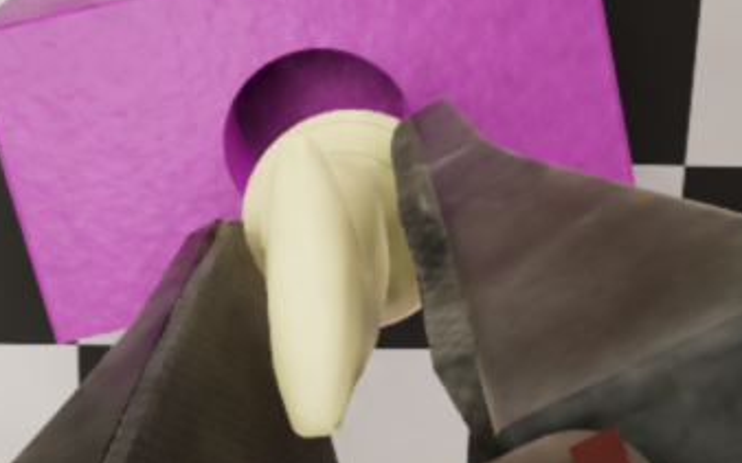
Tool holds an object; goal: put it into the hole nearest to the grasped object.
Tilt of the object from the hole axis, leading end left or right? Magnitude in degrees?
8 degrees right

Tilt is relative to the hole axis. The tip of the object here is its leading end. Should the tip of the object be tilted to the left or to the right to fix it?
The tip should be tilted to the left.

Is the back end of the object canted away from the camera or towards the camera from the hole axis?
Towards

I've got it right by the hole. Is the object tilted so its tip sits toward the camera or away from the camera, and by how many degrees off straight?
Tip away from the camera, 9°

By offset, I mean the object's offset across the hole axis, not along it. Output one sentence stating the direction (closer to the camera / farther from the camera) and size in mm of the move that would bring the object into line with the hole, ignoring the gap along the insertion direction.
Move it 0.9 mm closer to the camera.
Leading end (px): [354, 217]
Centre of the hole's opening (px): [320, 143]
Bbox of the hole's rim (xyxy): [223, 48, 416, 234]
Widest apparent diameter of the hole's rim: 194 px
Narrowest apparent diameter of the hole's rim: 185 px
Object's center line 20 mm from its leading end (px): [332, 253]
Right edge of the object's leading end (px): [463, 211]
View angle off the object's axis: 12 degrees
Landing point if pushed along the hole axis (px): [346, 147]
